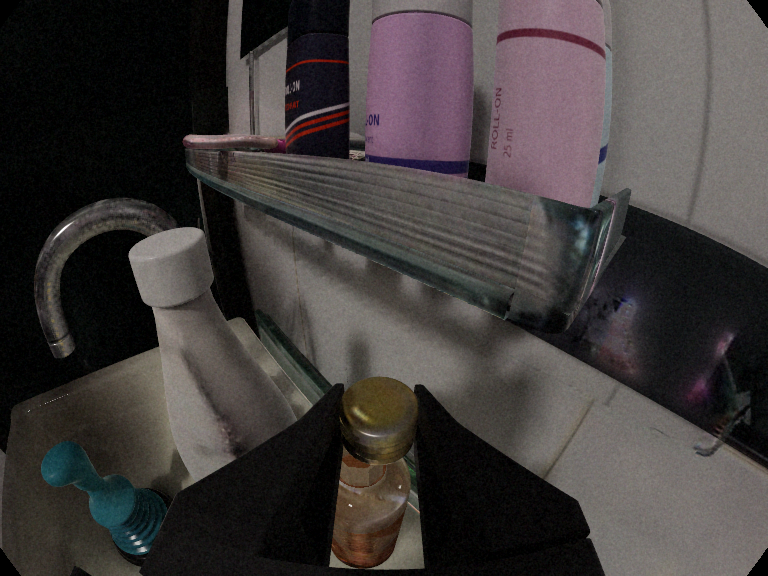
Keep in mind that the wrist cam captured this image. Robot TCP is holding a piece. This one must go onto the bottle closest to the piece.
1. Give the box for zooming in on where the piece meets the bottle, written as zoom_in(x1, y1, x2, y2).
zoom_in(310, 370, 450, 510)
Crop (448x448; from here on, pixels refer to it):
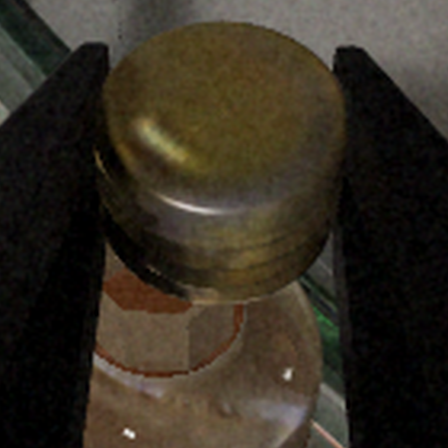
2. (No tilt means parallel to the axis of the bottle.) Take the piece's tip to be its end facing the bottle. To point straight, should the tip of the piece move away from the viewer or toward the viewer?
toward
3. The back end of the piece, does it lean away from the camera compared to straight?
No
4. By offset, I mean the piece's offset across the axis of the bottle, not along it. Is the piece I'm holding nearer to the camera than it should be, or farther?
It's nearer than it should be.
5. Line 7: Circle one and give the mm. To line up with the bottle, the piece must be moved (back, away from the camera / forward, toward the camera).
Back, away from the camera, 3.5 mm
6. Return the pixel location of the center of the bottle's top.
[156, 255]
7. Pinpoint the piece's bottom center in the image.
[216, 200]
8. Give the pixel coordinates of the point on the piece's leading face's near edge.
[221, 304]
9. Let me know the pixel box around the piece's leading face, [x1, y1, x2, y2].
[98, 108, 334, 304]
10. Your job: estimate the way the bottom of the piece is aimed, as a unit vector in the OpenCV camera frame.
[-0.04, 0.83, 0.55]
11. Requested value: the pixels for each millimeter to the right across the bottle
8.0
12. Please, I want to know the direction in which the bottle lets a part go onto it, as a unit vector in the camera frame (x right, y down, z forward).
[-0.03, 0.87, 0.49]
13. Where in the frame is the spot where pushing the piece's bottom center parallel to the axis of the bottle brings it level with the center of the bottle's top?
[215, 278]
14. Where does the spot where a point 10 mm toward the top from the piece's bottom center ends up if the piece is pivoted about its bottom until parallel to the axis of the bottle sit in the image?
[217, 147]
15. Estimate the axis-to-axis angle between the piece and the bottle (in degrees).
5°
